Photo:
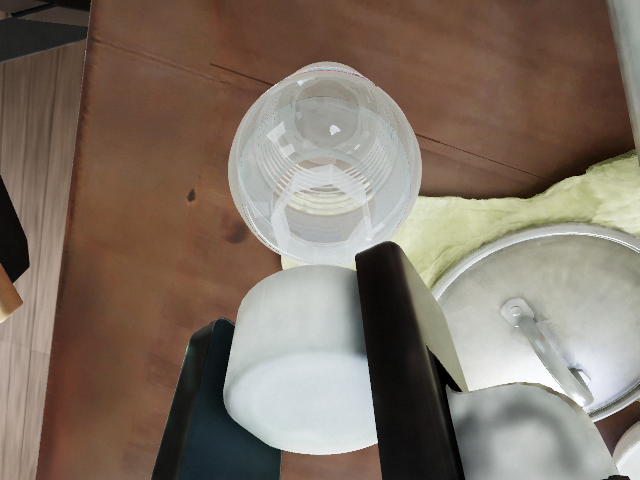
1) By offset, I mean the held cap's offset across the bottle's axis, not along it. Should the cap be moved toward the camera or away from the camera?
toward the camera
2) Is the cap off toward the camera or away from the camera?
away from the camera
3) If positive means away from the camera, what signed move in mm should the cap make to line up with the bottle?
-7.7 mm
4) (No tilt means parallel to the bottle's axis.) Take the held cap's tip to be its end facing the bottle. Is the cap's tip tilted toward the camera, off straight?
Yes.
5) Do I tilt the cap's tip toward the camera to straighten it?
No.
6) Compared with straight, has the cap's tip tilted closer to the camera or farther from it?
Closer to the camera.
